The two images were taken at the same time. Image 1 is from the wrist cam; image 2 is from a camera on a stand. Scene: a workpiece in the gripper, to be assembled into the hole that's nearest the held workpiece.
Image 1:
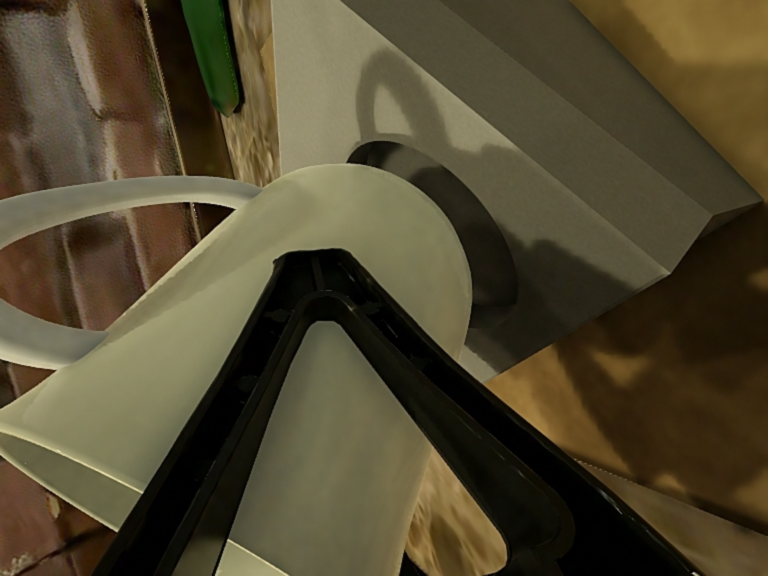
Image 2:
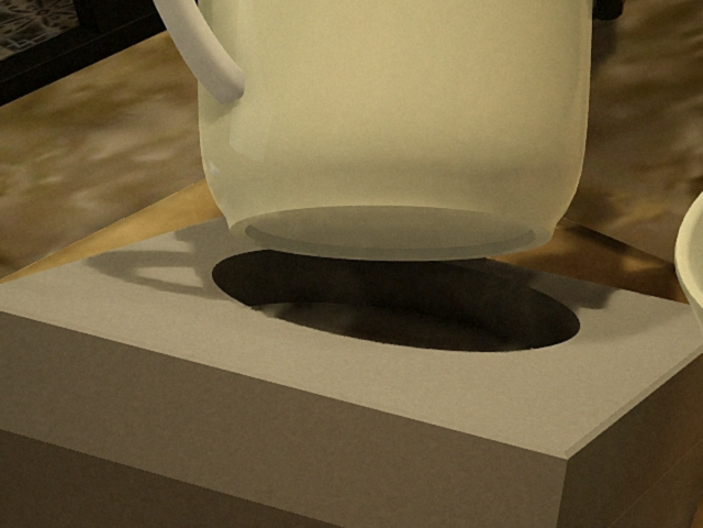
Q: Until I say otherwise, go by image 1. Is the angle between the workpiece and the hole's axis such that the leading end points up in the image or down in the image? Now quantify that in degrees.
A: Up, 14°
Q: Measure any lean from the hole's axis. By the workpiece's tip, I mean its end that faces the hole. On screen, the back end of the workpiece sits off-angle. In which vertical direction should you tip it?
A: Up
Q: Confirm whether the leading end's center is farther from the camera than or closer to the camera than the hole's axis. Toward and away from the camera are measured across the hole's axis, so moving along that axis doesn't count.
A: Farther
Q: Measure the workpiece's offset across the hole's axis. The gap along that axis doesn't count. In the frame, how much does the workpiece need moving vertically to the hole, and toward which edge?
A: 9.6 mm, toward the bottom edge
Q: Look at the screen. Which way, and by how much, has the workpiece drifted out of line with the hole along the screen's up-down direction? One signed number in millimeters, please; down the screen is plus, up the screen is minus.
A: -9.6 mm
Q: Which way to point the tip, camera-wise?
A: Toward the camera.
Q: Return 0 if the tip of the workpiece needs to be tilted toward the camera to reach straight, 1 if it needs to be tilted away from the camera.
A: 0
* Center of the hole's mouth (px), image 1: (421, 243)
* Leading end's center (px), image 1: (370, 249)
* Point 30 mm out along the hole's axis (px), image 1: (359, 298)
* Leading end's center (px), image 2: (390, 235)
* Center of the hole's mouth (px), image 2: (396, 296)
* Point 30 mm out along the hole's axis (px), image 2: (417, 152)
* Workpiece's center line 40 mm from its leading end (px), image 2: (394, 39)
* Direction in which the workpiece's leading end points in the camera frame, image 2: [-0.02, 0.99, -0.16]
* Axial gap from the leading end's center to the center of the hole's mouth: 14.5 mm
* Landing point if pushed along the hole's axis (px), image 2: (380, 305)
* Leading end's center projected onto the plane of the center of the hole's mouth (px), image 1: (399, 225)
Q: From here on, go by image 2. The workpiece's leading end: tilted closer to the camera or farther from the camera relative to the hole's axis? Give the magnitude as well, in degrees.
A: Closer, 22°
